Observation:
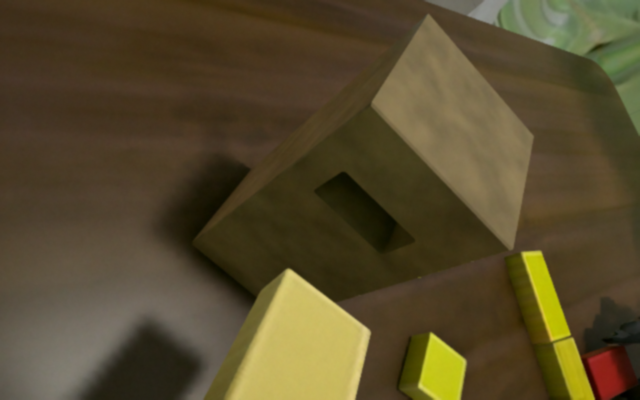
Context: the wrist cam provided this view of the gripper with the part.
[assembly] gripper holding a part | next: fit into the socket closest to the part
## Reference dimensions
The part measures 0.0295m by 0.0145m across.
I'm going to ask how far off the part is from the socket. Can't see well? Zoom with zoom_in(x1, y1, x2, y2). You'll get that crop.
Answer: zoom_in(220, 30, 590, 400)
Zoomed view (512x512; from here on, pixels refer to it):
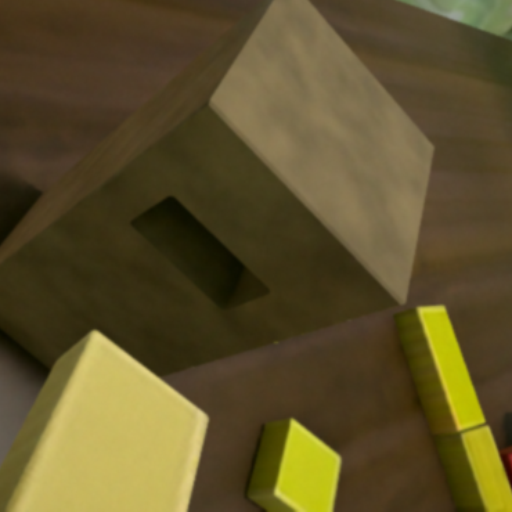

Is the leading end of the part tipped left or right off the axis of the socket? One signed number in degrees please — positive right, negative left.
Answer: -4.9

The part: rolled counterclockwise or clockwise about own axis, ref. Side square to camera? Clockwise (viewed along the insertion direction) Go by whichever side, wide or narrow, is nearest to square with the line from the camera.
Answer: Clockwise

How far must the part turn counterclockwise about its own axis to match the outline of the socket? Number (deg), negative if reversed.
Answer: -5.1

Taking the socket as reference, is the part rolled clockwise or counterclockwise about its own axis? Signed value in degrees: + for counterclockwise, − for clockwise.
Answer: 5.1

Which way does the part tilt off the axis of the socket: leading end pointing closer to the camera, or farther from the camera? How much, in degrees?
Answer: Farther, 11.9 deg

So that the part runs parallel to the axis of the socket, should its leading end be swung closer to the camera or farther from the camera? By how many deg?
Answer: Closer, 11.9 deg

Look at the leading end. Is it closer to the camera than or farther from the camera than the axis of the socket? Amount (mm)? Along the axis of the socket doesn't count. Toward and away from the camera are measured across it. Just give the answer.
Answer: Farther, 12.0 mm

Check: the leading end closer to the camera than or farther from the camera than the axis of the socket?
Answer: Farther

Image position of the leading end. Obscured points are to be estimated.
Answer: (133, 386)

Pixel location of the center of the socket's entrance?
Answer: (199, 256)

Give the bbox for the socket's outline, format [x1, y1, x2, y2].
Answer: [128, 194, 272, 311]

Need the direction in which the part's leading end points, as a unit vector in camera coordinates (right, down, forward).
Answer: [0.28, -0.56, 0.78]

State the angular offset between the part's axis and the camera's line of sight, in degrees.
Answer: 51.6 deg

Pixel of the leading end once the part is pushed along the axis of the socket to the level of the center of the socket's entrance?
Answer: (183, 287)
